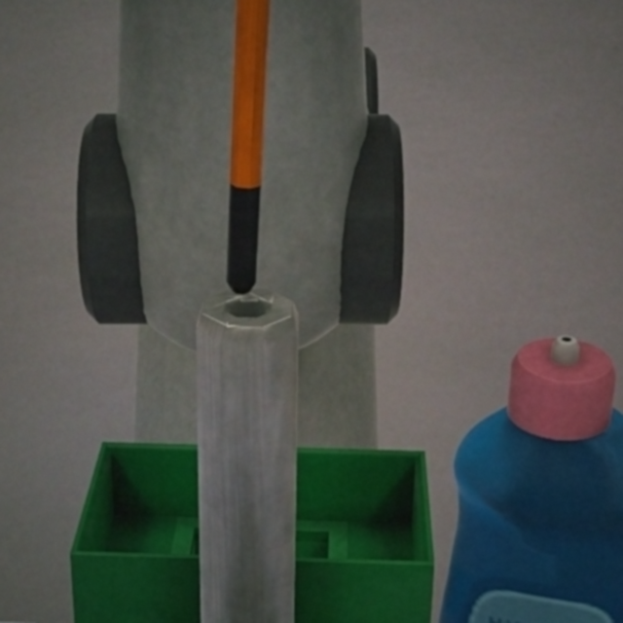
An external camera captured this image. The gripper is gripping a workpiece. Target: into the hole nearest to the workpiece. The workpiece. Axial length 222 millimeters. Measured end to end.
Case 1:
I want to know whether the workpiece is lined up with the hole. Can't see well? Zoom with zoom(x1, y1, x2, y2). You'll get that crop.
zoom(160, 170, 320, 330)
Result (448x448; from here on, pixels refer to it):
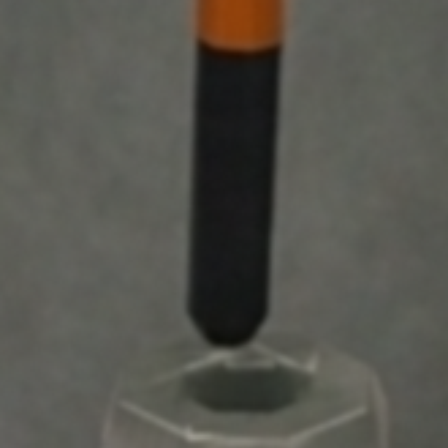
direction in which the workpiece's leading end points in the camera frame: [-0.06, 0.90, 0.43]
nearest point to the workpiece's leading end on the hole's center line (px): (246,350)
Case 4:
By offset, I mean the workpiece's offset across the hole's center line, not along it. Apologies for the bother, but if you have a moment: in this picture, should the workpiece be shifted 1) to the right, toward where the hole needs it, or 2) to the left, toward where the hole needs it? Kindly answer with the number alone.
1
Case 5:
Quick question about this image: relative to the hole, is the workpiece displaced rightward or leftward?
It's displaced leftward.
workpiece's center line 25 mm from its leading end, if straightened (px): (226,65)
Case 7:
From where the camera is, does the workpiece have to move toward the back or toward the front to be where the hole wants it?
front
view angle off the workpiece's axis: 65 deg
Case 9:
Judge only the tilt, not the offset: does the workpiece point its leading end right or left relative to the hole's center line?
left
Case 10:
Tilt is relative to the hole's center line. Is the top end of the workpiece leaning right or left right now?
Right
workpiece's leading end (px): (227,339)
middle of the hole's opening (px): (246,382)
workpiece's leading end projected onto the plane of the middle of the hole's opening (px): (227,372)
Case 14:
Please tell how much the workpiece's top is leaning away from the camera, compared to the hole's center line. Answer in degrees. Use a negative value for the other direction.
1
